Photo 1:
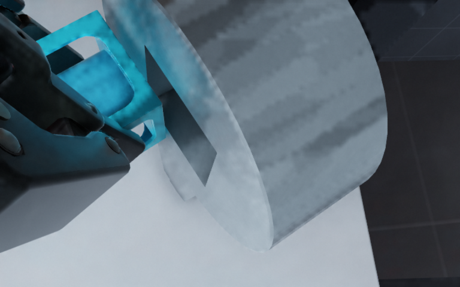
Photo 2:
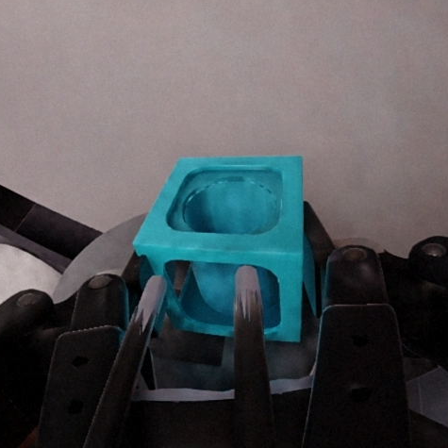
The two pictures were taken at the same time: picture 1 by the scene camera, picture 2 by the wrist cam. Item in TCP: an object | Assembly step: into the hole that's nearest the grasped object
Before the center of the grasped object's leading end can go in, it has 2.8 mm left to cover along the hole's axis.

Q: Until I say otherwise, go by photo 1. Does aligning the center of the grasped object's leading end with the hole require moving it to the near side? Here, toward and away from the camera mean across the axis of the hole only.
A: yes
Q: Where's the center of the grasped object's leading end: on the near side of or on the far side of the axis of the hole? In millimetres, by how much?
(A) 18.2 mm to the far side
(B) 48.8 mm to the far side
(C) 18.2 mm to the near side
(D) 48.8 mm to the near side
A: A
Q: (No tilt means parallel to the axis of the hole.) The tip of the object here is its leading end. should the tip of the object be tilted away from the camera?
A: yes
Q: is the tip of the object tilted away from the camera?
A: no
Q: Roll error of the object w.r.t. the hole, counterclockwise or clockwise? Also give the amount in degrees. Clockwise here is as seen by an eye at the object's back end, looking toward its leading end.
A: clockwise, 3 deg
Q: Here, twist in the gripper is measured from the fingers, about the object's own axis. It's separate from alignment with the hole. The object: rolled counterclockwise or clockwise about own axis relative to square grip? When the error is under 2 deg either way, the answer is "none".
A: clockwise
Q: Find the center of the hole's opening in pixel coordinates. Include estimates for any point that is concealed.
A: (177,123)
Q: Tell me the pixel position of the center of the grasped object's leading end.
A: (135,79)
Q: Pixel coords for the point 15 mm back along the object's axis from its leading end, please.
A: (103,98)
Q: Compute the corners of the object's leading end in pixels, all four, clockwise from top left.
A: (97,8), (162,102), (166,137), (115,63)
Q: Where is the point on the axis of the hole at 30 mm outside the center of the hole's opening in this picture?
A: (108,161)
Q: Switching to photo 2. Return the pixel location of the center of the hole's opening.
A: (171,303)
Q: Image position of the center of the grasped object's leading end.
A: (243,287)
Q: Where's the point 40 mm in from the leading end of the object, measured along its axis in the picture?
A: (228,207)
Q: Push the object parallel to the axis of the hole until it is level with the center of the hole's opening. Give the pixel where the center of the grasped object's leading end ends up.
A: (244,290)
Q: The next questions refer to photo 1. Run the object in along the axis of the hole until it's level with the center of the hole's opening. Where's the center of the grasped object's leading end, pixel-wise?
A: (141,76)
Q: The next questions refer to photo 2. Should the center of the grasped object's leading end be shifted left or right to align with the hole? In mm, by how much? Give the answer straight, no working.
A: left, 29.0 mm
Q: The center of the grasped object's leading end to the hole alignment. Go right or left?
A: left
